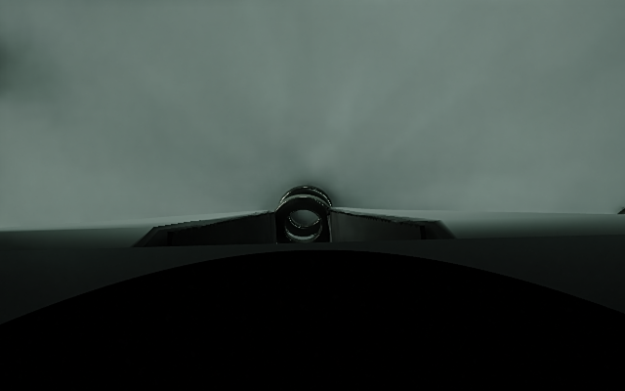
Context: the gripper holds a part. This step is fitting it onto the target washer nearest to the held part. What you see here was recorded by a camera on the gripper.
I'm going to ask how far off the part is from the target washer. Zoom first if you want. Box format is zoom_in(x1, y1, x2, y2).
zoom_in(210, 110, 370, 270)
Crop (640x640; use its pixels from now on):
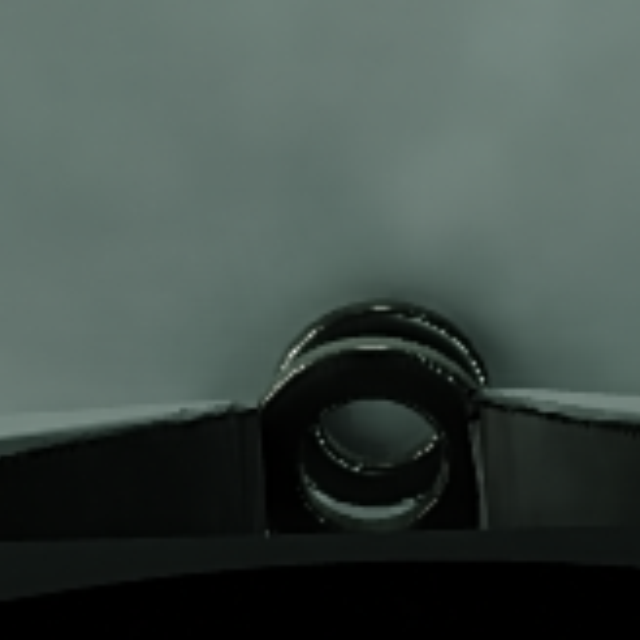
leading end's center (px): (372, 455)
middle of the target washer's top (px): (381, 412)
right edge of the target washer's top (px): (493, 395)
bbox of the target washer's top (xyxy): [268, 308, 492, 510]
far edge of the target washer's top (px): (396, 510)
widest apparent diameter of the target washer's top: 225 px
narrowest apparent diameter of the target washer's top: 201 px
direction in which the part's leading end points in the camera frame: [-0.04, -0.38, 0.92]
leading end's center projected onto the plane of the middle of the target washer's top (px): (361, 376)
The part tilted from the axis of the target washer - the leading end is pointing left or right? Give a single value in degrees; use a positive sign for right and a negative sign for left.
3
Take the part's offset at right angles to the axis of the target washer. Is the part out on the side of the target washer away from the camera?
No
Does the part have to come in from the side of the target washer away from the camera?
No
